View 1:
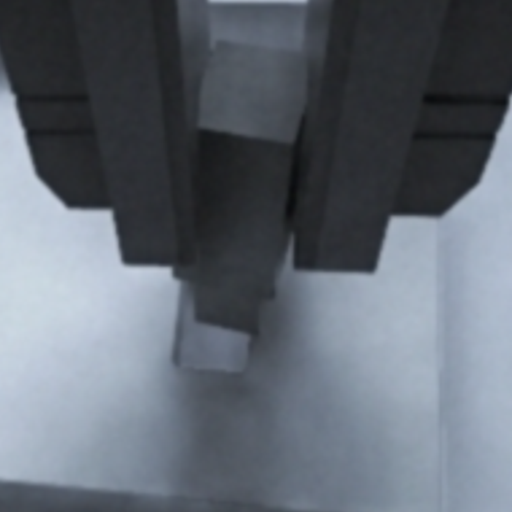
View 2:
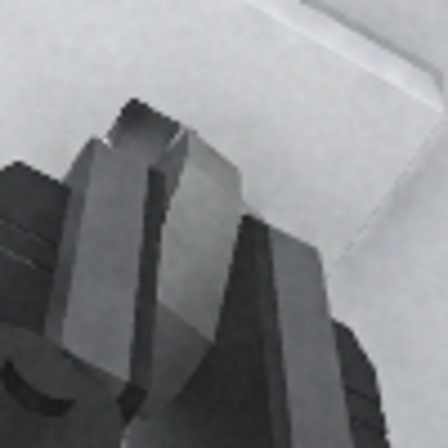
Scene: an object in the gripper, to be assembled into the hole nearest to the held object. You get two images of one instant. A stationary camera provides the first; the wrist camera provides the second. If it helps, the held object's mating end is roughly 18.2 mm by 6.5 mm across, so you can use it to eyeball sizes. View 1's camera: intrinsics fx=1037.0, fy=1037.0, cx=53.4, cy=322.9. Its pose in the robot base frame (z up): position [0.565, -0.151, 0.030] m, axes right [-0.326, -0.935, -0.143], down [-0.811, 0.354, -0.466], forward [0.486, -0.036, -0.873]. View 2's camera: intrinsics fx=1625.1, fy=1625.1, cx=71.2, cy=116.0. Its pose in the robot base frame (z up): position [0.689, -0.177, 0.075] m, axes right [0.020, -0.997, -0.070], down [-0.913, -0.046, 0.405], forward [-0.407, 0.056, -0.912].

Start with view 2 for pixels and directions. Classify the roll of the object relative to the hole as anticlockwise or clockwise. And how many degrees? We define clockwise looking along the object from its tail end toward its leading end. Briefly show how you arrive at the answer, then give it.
Across its leading end, its midline runs from x=125, y=194 to x=176, y=234
Matched to the hole, that would run from x=121, y=198 to x=180, y=230
So it's rolled about 10° clockwise
=> 10° clockwise
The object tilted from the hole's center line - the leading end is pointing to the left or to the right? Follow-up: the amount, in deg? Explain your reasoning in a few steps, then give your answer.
Leading end at x=151, y=214
10 mm back along its center line: x=148, y=264
If it were straight, that would be at x=148, y=265
The difference has a component of 0.0 px to the left
At about 11.15 px/mm, that's 0.0 / 11.15 = 0.0 mm
Its tail end leans asin(0.0 / 10) = 0° that way
=> 0°
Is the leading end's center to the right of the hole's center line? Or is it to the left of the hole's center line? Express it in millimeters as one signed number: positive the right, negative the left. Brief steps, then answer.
Leading end at x=151, y=214, hole at x=114, y=194
Gap along the axis ≈ 3.9 mm
Pushed straight in, it lands at x=152, y=196
Its miss has a component of 37.8 px to the right
Scale that way ≈ 10.25 px/mm
Offset = 37.8 / 10.25 = 3.7 mm
=> 3.7
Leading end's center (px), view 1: x=248, y=254
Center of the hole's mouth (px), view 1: x=216, y=285
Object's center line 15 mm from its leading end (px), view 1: x=251, y=166
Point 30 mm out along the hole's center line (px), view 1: x=214, y=103
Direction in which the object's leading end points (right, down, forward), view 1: [0.15, 0.47, 0.87]
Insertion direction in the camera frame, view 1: [0.14, 0.47, 0.87]
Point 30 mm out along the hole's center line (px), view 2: x=97, y=361
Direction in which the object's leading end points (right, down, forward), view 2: [0.07, -0.40, 0.92]
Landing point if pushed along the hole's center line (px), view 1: x=248, y=273
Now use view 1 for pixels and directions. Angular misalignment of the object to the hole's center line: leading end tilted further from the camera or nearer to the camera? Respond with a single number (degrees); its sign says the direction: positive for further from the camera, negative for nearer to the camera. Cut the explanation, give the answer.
-1
